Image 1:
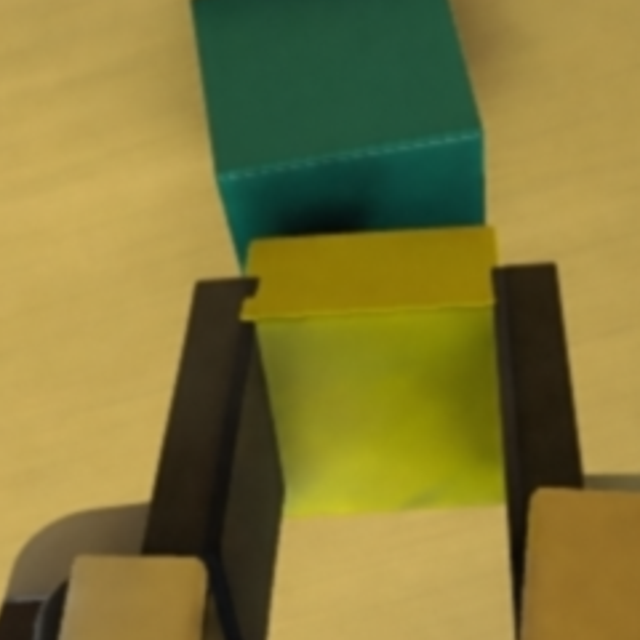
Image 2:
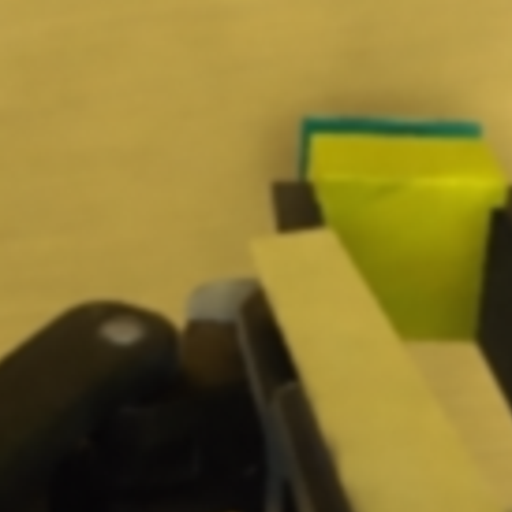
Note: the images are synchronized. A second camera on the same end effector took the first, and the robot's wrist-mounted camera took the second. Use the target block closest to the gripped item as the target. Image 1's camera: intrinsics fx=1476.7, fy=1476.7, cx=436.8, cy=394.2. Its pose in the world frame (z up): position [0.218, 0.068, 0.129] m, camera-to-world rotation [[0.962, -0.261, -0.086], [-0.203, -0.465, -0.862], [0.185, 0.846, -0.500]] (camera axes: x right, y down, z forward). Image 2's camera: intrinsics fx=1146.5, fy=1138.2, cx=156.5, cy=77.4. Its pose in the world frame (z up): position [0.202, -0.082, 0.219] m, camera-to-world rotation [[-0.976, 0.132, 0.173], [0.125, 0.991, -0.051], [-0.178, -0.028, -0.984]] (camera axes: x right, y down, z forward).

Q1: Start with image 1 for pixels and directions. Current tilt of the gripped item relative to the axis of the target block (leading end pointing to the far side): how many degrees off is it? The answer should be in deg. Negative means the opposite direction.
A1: 23
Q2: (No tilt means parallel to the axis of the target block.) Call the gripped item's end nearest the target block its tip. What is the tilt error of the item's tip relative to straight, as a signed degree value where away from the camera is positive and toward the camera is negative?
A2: +23°
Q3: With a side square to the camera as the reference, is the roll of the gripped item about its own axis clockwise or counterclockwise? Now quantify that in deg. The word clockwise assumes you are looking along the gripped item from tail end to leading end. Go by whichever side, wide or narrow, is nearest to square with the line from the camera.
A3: 5° counterclockwise
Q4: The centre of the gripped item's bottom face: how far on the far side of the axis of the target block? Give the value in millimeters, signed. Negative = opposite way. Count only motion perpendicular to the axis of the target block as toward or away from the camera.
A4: 0
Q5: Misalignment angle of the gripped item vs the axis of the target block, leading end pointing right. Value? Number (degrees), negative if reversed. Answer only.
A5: 7
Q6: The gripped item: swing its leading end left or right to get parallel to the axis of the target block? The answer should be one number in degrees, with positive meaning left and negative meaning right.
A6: 7
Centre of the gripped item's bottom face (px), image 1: (382, 332)
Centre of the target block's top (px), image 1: (361, 231)
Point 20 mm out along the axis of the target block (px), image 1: (391, 379)
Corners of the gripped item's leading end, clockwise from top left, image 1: (249, 237), (496, 222), (503, 419), (280, 432)
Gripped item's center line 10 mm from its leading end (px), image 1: (381, 388)
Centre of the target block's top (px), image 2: (388, 203)
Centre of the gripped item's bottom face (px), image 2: (389, 213)
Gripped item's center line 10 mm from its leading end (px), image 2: (399, 245)
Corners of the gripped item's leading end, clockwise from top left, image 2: (310, 131), (485, 137), (465, 290), (299, 284)
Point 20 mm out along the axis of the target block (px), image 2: (391, 214)
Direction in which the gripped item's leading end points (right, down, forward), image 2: [0.04, -0.36, 0.93]
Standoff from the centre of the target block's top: 14 mm
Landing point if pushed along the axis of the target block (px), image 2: (387, 205)
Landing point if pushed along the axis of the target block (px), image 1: (361, 229)
